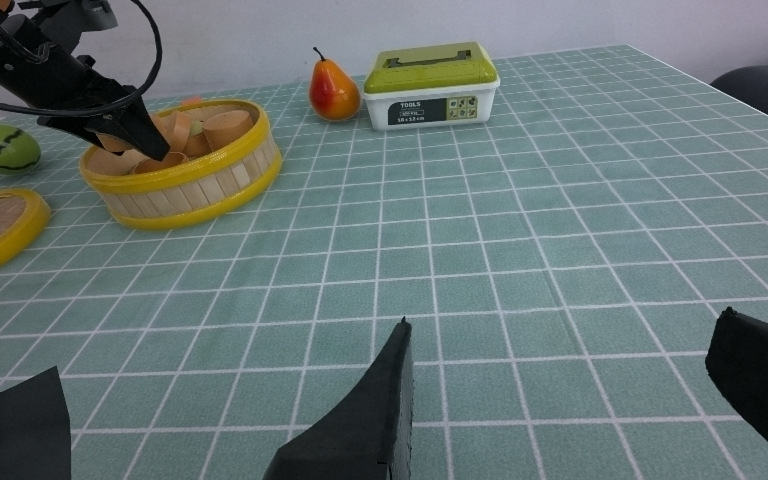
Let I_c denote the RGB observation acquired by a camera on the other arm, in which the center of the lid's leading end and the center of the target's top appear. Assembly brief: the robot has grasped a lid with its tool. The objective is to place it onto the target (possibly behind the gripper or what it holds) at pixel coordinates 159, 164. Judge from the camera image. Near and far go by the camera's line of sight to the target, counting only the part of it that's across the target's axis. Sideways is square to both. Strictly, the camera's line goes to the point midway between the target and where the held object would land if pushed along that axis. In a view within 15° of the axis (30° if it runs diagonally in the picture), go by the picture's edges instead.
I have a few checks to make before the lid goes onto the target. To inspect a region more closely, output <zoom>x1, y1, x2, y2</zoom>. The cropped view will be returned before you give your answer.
<zoom>60, 90, 200, 230</zoom>
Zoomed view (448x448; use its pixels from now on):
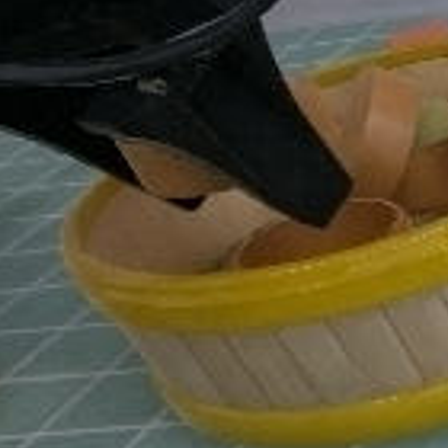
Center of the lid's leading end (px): (245,157)
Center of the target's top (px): (318,236)
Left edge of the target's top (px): (233,268)
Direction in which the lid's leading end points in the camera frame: [0.11, 0.77, 0.63]
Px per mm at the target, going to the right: 3.0
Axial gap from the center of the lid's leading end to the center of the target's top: 34.8 mm
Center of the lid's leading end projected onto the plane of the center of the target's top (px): (300,246)
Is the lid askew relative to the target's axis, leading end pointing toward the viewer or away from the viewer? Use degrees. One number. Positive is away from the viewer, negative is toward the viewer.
-1
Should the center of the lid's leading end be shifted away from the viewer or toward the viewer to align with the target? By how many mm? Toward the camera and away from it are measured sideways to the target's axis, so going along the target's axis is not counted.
Unclear from this view: probably between 7.0 mm toward and 7.0 mm away. A closer look or another angle would help.
